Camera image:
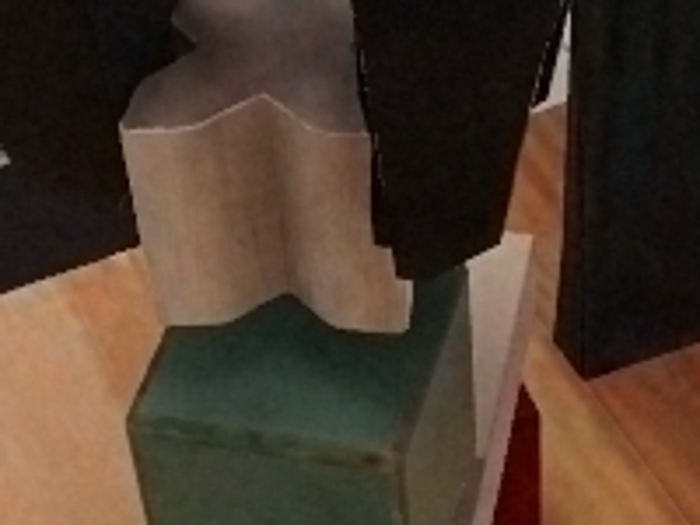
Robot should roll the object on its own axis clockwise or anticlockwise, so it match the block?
clockwise
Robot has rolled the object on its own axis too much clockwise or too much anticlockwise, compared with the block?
anticlockwise
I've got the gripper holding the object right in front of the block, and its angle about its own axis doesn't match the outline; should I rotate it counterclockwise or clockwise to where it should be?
Rotate it 7° clockwise.
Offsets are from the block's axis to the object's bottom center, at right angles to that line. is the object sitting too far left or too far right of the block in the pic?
too far right
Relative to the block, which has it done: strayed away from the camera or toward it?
away
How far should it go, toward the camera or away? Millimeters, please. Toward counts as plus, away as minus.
+2.8 mm
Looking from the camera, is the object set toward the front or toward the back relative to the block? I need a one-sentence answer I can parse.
It is set toward the back.
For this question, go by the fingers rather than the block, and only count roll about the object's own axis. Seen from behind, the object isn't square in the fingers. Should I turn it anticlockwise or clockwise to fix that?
clockwise
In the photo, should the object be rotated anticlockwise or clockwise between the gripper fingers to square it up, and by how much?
It should be rotated 7° clockwise between the fingers.
